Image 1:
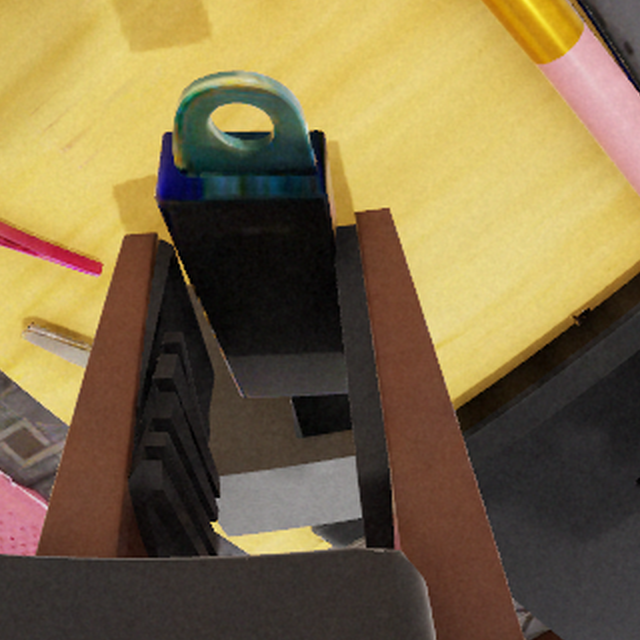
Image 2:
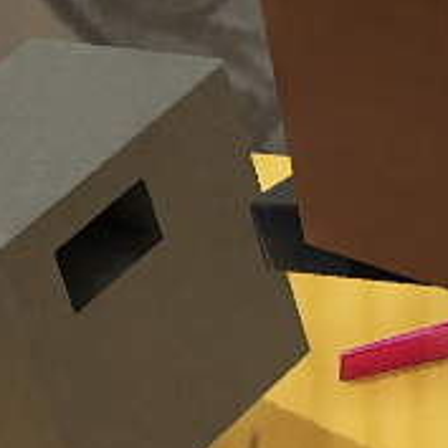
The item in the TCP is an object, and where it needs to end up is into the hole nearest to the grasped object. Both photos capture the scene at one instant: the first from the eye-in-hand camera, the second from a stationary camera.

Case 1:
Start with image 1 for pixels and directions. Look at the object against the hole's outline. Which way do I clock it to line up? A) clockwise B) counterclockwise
B
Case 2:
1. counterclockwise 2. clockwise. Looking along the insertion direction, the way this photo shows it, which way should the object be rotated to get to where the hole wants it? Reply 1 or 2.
1
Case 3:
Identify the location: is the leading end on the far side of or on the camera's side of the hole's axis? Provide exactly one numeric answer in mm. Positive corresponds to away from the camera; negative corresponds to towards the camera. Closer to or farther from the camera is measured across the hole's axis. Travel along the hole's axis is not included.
-6.8
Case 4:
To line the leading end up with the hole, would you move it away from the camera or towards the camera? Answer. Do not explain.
Away
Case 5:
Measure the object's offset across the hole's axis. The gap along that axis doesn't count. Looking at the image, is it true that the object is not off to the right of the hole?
Yes
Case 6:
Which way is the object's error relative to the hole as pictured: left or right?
Left
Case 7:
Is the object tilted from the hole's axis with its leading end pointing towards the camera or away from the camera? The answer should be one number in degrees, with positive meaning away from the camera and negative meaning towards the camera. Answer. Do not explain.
5
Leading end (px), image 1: [298, 371]
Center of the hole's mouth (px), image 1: [341, 408]
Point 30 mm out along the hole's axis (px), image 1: [325, 329]
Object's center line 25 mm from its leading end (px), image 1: [279, 295]
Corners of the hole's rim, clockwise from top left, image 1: [290, 395], [385, 378], [394, 421], [296, 438]
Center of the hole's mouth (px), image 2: [109, 245]
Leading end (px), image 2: [300, 205]
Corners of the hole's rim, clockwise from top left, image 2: [53, 252], [143, 176], [163, 238], [75, 315]
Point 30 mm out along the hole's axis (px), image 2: [289, 276]
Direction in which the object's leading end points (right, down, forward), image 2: [-0.64, -0.03, 0.76]
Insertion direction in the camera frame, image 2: [-0.68, -0.09, 0.73]
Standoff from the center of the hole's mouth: 30.1 mm
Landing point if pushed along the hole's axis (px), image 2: [119, 177]
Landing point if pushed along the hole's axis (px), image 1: [318, 445]
